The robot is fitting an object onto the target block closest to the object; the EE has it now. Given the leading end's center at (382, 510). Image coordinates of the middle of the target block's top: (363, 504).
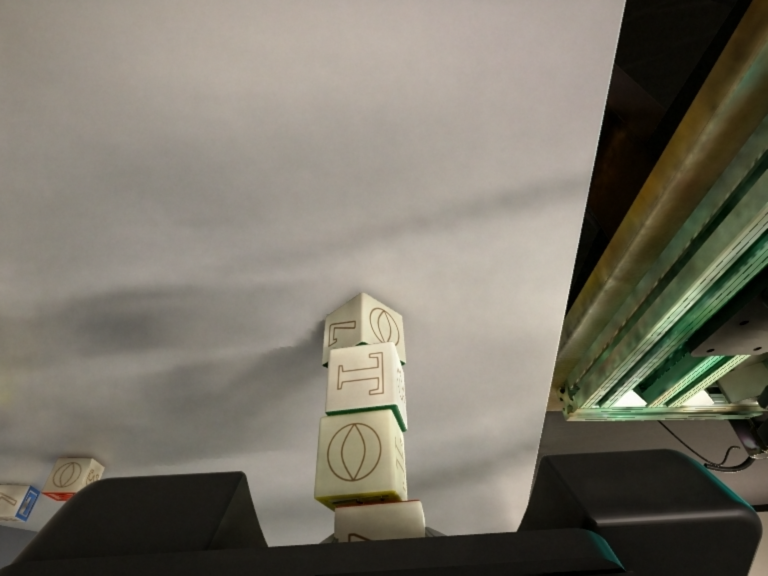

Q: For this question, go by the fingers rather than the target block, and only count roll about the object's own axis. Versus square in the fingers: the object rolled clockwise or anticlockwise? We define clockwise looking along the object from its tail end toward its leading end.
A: Anticlockwise
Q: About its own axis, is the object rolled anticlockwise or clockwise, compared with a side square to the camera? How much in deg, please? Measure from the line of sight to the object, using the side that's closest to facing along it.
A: 6 deg anticlockwise
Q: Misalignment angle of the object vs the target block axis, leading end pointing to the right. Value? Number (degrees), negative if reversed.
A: -1
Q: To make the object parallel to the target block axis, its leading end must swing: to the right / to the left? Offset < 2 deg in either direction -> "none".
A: none
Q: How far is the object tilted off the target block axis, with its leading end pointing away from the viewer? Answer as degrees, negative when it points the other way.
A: 0
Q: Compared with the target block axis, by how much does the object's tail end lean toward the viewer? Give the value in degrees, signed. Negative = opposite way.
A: 0
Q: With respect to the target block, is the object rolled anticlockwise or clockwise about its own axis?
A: Clockwise
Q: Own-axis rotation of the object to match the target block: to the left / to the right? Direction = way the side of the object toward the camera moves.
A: Left
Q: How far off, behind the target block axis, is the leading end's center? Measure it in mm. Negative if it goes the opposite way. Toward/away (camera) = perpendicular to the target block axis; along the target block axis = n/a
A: 0
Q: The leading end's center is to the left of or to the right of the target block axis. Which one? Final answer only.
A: Right
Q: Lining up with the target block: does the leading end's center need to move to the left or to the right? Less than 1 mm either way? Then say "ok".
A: Left
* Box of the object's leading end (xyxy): [333, 498, 424, 521]
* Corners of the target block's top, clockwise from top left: (312, 499), (395, 491), (408, 509), (336, 515)
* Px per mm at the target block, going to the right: 2.7
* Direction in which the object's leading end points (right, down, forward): [-0.06, -0.76, 0.65]
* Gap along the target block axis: 2 mm
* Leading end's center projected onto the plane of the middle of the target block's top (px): (382, 504)
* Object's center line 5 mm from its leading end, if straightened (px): (382, 526)
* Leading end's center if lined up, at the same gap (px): (363, 511)
